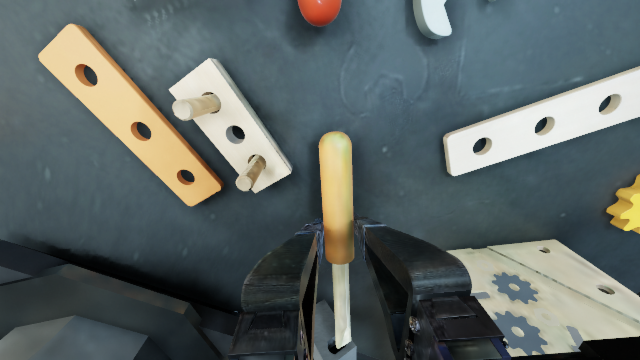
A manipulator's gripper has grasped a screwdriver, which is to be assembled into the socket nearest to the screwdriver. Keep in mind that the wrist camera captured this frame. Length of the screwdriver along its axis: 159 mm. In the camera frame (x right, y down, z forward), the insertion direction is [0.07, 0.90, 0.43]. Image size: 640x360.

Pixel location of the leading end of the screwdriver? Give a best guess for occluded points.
(343,343)

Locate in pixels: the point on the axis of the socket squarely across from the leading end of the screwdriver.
(336,337)

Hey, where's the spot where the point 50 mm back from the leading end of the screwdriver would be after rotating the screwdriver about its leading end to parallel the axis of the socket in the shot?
(341,300)

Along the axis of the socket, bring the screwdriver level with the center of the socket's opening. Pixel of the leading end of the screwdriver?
(343,349)

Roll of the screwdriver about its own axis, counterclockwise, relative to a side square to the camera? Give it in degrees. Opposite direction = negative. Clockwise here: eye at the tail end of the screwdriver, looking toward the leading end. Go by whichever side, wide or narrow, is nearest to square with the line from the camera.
33

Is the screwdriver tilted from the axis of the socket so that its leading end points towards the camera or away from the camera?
Towards

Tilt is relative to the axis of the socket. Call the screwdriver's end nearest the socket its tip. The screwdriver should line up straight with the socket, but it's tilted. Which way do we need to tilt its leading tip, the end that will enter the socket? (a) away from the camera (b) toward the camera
a

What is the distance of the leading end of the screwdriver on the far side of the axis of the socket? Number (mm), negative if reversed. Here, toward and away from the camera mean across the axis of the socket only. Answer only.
-4

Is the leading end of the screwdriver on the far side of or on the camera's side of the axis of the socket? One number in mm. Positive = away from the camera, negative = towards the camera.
-4

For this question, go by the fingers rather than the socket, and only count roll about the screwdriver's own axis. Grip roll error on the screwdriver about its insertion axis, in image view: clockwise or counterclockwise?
counterclockwise

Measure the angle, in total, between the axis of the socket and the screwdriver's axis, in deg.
11 degrees
